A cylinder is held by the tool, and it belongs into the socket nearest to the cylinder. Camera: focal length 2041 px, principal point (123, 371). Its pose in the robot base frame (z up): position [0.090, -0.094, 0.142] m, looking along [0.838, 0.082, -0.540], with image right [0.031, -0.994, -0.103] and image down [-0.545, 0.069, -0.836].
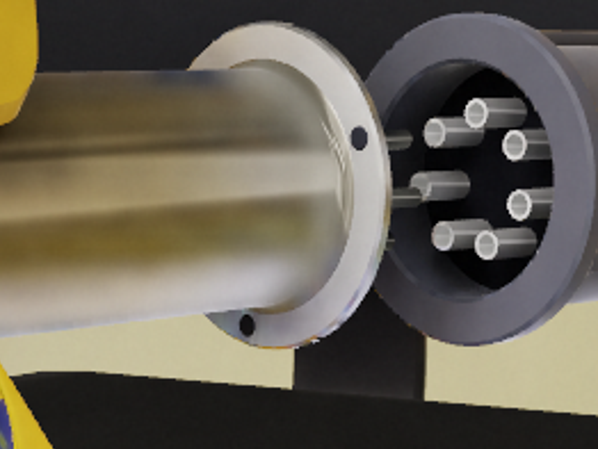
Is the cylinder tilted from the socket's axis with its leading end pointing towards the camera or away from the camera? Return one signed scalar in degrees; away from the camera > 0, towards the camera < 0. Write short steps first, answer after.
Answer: If it were straight, the cylinder would be seen about 44° from end-on
It's seen about 43° from end-on
Its tail end leans 44 - 43 = 1° towards the camera, so its leading end points away from the camera
Final answer: 1

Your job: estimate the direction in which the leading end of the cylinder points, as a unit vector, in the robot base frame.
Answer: [0.61, -0.72, -0.33]

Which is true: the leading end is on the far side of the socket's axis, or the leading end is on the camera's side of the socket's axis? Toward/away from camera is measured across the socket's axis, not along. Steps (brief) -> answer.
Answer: Leading end at (370, 179), socket at (458, 181)
Gap along the axis ≈ 2.9 mm
Pushed straight in, it lands at (392, 178)
Its miss has a component of 66.1 px away from the camera
Scale that way ≈ 8.1 px/mm
Offset = 66.1 / 8.1 = 8.2 mm
Final answer: far side

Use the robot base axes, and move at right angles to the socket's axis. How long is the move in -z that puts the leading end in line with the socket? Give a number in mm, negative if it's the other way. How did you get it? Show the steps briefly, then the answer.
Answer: Move down in the image ≈ 0.6 mm, along [-0.47, 0.01, -0.88]
Move away from the camera ≈ -8.2 mm, along [0.65, 0.68, -0.33]
z: 0.6 × -0.88 + -8.2 × -0.33 = 2.2 mm
Final answer: -2.2

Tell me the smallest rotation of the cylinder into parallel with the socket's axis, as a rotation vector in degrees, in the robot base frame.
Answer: [0, 0, -1]

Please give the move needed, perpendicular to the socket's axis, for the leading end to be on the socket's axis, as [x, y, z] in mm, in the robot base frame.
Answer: [-5.6, -5.6, 2.2]

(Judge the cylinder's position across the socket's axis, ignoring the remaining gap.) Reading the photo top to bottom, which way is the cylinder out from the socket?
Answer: Toward the top

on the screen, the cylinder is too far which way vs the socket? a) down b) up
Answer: b
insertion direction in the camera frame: [0.78, -0.10, 0.62]
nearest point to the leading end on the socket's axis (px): (436, 182)
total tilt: 1°
